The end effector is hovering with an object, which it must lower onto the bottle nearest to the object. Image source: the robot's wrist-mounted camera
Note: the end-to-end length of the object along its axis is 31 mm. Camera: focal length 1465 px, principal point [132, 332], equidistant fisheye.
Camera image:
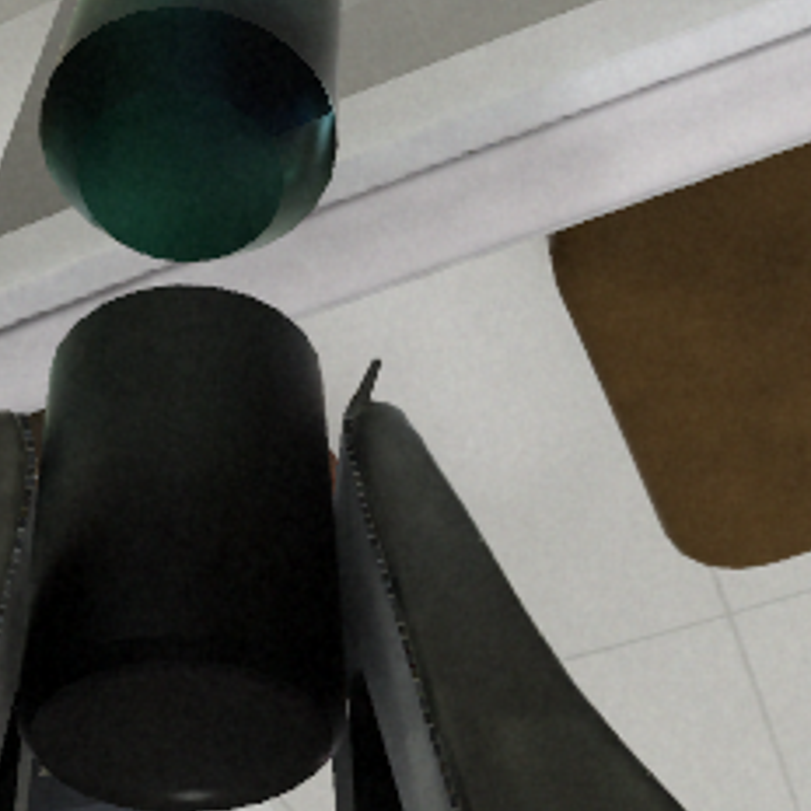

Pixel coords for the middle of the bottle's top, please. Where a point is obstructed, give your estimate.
[179, 179]
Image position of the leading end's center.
[186, 387]
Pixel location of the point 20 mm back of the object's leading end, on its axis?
[183, 598]
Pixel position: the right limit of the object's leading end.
[320, 400]
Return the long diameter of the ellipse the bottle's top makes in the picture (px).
223
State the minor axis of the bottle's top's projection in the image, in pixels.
183
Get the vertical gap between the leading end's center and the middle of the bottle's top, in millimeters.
27.6
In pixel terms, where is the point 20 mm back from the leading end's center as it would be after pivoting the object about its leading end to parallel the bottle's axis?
[154, 586]
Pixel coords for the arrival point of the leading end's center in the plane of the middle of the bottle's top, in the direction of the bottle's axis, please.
[216, 185]
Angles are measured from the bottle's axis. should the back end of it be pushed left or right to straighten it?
left
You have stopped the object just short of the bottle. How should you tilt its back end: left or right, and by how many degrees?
Left, 6°
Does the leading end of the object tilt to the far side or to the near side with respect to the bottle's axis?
near side
